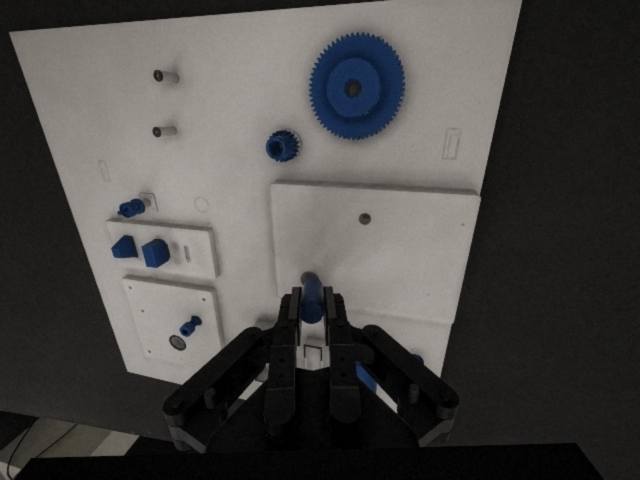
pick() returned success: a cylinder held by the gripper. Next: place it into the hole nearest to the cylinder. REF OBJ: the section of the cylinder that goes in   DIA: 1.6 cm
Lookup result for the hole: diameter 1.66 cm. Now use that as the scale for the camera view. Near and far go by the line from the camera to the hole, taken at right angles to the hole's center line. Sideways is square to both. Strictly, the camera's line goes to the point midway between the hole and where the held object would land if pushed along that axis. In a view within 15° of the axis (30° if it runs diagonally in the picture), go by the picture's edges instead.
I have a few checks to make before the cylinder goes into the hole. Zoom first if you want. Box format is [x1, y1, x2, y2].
[260, 250, 360, 350]
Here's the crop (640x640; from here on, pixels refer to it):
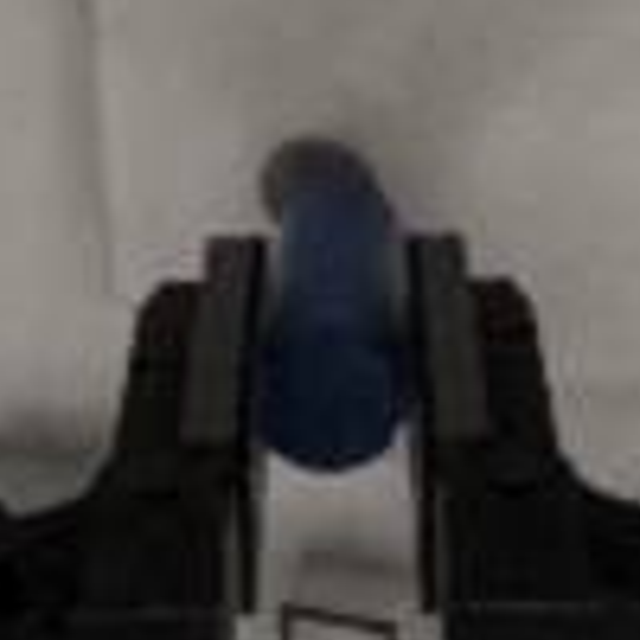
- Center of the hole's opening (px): (318, 193)
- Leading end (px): (340, 237)
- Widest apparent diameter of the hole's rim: 125 px
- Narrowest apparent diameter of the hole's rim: 104 px
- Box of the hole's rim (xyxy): [258, 138, 379, 247]
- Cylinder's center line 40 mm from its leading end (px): (333, 364)
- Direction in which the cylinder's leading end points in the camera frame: [0.00, -0.19, 0.98]
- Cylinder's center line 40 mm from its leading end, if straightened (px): (243, 429)
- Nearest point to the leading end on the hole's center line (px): (298, 230)
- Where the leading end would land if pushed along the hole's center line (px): (359, 200)
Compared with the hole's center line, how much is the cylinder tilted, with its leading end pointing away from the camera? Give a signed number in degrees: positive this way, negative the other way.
18
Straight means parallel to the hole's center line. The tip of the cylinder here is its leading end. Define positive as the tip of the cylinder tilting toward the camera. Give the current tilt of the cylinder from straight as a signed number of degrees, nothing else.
-18
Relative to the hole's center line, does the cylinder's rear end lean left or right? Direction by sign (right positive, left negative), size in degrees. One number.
8
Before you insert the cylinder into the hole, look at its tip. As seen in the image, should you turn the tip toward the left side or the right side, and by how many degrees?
The right side, 8 degrees
